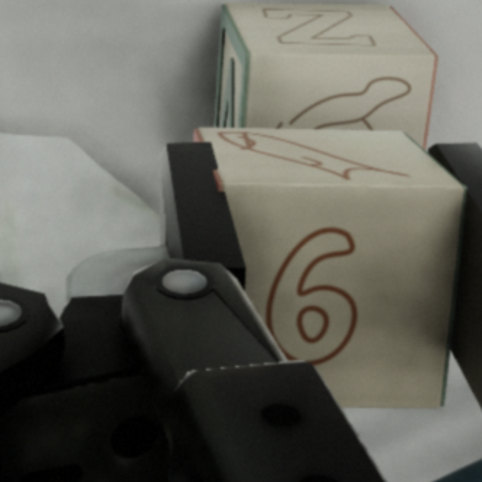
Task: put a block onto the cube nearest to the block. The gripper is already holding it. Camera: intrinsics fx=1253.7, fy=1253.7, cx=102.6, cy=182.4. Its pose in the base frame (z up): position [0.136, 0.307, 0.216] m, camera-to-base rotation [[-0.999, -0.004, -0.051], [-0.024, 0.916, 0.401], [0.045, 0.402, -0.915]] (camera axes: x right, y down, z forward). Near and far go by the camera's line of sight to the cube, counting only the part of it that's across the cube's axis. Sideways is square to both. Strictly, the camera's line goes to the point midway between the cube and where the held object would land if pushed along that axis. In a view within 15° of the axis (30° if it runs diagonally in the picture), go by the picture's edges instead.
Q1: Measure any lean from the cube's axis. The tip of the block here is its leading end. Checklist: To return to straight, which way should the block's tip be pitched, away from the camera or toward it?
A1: The tip should be pitched 7.3° toward the camera.
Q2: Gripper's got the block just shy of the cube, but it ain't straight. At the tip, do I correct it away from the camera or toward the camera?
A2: Toward
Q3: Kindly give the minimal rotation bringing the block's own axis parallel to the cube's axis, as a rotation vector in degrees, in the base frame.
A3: [-8, -1, 0]
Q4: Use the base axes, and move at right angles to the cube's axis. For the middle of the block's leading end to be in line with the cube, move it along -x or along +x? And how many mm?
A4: -x, 10 mm
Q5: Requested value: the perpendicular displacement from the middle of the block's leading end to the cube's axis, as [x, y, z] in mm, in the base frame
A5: [-10.3, -4.8, 0.0]
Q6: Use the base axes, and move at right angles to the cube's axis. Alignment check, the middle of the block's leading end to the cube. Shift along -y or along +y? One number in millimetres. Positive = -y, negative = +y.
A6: 5
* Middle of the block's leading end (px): [292, 226]
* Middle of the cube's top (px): [334, 142]
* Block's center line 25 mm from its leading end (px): [327, 286]
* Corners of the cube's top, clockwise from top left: [246, 52], [440, 54], [416, 226], [232, 225]
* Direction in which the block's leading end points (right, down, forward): [-0.03, -0.27, 0.96]
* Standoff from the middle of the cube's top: 22 mm
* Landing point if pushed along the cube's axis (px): [268, 169]
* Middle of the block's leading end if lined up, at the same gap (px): [365, 197]
